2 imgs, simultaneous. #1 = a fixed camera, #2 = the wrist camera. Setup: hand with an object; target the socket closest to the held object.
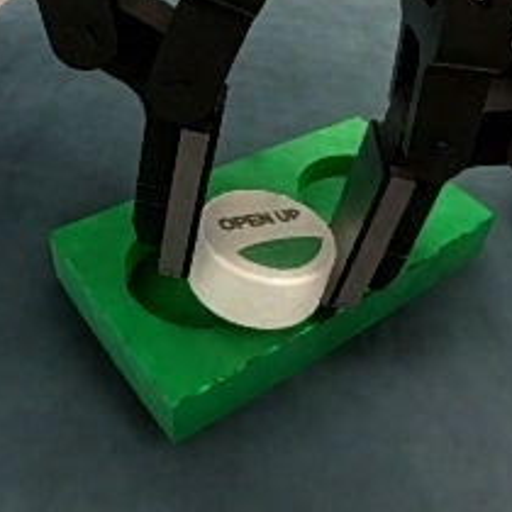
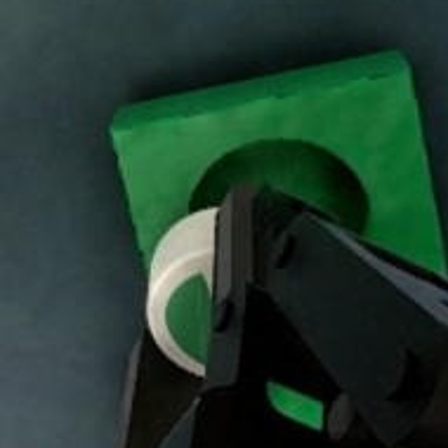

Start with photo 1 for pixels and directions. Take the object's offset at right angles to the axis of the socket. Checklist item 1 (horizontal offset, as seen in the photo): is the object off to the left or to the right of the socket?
Right

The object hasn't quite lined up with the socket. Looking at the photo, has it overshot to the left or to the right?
It has overshot to the right.
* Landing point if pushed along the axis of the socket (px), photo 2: (230, 268)

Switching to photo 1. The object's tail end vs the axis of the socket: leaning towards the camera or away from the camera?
Away
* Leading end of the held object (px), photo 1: (254, 277)
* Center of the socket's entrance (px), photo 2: (279, 225)

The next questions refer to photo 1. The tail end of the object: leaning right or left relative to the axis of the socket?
Right

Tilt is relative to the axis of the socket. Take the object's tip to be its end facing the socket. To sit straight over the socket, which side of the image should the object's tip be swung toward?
Right
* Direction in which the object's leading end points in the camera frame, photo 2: [0.06, -0.41, 0.91]
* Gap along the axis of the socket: 2.8 mm
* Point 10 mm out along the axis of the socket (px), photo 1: (202, 236)
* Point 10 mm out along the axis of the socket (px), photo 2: (280, 247)
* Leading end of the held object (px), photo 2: (230, 274)
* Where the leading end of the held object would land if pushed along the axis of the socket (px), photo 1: (253, 285)

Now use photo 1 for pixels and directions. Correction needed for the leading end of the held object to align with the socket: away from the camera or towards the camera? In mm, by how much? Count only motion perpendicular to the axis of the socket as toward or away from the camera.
Away, 4.5 mm

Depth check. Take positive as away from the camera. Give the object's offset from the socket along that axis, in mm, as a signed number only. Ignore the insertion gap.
-4.5
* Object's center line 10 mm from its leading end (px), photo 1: (264, 244)
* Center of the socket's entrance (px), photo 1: (201, 267)
